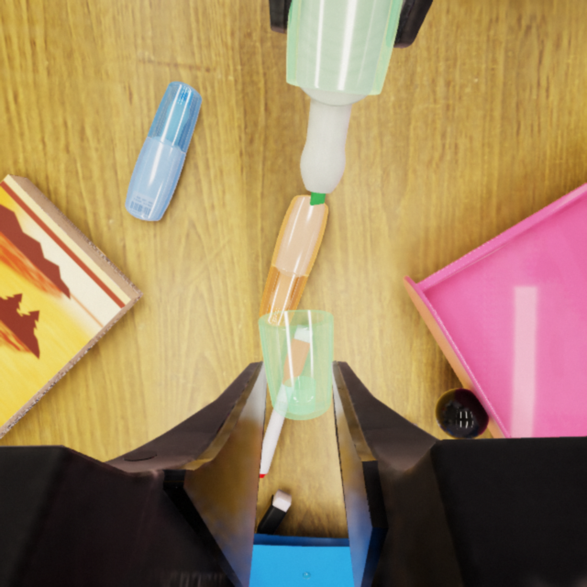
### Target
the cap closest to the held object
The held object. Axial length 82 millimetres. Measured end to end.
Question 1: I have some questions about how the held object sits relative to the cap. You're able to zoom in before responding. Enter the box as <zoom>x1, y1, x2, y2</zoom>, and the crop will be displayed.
<zoom>90, 30, 450, 390</zoom>
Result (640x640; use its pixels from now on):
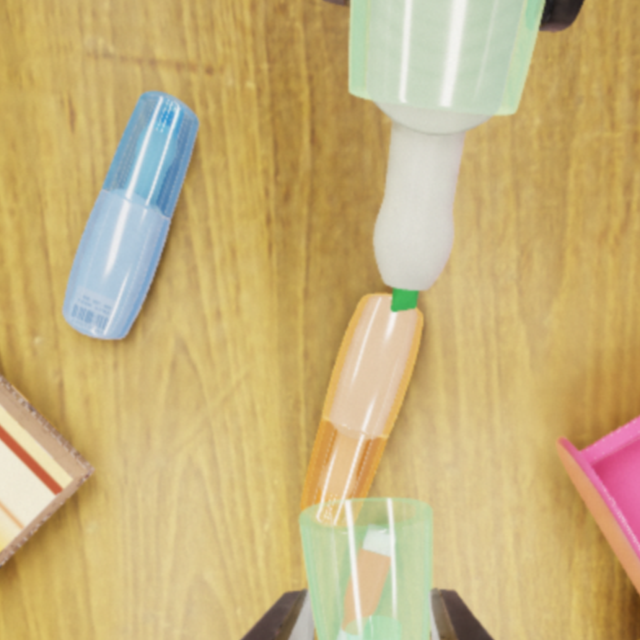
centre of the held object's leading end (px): (402, 313)
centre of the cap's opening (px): (365, 513)
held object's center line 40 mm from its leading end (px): (439, 51)
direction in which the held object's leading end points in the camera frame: [-0.11, 0.83, 0.55]
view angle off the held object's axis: 68°
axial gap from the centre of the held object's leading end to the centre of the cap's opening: 36.1 mm
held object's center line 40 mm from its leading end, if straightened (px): (391, 51)
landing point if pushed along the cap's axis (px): (410, 505)

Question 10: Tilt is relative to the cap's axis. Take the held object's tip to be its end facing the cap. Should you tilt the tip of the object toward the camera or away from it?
toward

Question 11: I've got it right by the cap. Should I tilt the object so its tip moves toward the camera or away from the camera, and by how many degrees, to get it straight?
Tip toward the camera, 13°

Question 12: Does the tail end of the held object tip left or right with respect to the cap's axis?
right

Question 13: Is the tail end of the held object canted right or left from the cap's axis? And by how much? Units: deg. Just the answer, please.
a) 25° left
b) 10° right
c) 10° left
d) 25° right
b
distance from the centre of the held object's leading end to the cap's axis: 8.9 mm
